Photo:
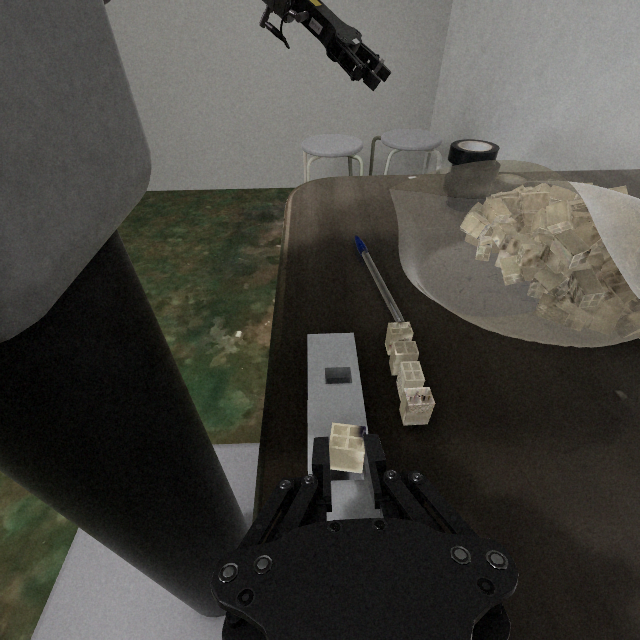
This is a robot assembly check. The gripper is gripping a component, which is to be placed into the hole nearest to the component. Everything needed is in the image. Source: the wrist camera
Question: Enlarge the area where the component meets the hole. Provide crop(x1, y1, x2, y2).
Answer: crop(290, 410, 390, 510)
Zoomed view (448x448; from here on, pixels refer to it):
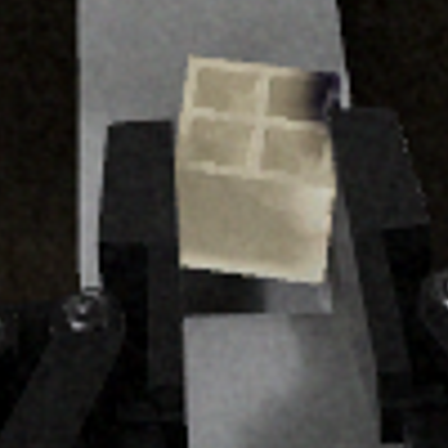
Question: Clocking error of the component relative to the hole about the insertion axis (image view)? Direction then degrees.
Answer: CW 10.2 deg
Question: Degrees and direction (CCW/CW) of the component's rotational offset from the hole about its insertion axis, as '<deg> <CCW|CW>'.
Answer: 10.2 CW
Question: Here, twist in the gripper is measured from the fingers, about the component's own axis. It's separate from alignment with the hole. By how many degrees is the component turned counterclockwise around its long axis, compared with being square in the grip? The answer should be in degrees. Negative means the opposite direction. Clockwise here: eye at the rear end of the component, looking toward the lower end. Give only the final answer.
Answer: -9.2
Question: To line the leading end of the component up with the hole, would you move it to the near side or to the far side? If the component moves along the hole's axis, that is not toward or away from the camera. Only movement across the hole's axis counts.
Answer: Near side
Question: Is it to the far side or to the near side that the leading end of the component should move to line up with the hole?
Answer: Near side
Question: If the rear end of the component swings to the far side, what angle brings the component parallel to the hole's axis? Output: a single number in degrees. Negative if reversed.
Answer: 1.0
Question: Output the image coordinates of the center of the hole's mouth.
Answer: (252, 255)
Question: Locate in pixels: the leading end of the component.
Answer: (254, 218)
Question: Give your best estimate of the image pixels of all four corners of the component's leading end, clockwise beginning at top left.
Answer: (189, 157), (329, 174), (322, 284), (175, 264)
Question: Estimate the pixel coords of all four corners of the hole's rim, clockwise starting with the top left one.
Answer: (176, 203), (318, 197), (332, 311), (182, 316)
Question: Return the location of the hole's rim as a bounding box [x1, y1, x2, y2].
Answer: [176, 197, 332, 316]
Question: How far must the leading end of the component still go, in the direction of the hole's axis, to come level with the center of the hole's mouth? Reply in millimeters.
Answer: 6 mm
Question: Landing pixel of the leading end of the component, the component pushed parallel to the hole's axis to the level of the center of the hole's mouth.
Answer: (252, 243)
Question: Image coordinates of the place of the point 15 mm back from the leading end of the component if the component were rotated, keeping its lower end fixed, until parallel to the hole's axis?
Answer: (259, 157)
